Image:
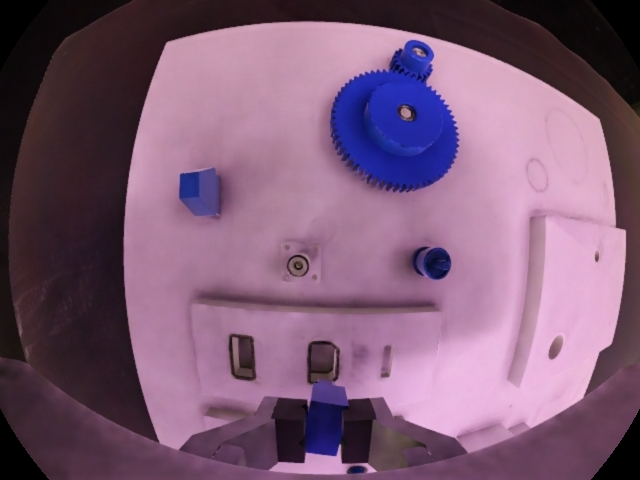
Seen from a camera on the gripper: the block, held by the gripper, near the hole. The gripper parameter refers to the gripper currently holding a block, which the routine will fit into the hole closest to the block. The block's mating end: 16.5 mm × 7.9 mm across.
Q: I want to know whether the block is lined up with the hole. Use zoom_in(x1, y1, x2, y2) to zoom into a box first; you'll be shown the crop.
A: zoom_in(220, 310, 370, 460)
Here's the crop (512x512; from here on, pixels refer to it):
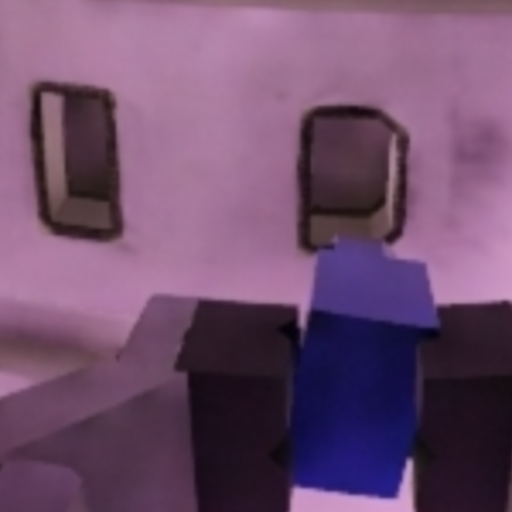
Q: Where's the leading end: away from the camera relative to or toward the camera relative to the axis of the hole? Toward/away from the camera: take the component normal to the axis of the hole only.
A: away
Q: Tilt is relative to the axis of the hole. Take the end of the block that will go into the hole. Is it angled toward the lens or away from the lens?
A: Away from the lens
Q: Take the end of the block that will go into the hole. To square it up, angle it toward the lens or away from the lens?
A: Toward the lens
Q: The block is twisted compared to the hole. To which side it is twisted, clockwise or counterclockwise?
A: Clockwise
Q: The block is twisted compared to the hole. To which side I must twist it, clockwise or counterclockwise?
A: Counterclockwise
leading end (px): (355, 296)
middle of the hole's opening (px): (352, 186)
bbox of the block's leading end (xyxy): [313, 233, 396, 352]
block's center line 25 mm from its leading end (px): (354, 404)
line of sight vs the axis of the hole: 29 degrees
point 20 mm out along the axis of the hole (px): (356, 270)
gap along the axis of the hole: 13.2 mm
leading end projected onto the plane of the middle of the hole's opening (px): (353, 240)
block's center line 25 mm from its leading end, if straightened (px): (361, 437)
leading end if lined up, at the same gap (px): (354, 238)
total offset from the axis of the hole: 8.7 mm
